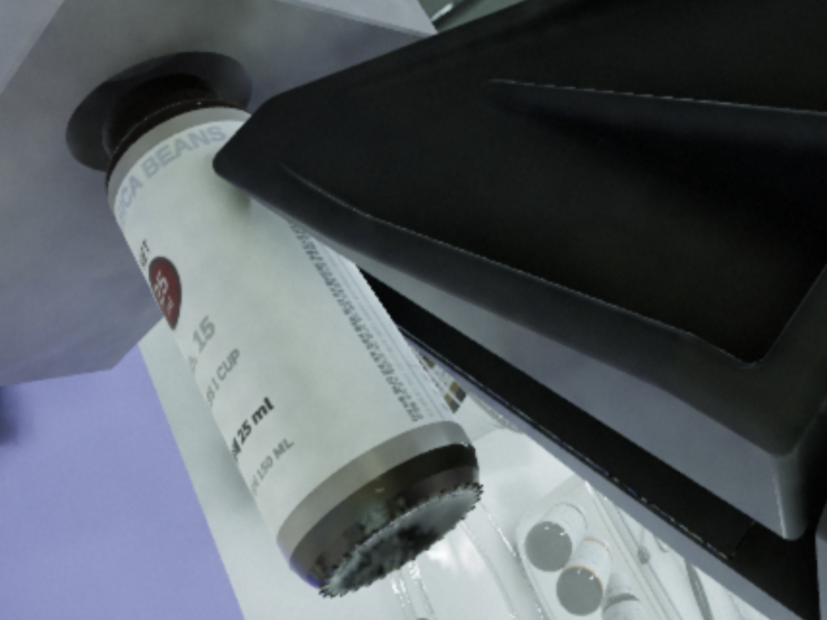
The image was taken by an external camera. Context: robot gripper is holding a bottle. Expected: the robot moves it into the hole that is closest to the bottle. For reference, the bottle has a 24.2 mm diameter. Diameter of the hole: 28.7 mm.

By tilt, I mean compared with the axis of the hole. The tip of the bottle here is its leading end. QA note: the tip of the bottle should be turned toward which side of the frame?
Right
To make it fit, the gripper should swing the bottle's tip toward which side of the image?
Right
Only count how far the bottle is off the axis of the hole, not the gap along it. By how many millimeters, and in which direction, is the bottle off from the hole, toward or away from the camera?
1.6 mm toward the camera
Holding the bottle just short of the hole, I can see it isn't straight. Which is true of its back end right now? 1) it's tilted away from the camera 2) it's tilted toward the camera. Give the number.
2
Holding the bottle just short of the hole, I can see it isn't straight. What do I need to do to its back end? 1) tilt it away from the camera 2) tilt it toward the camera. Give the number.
1
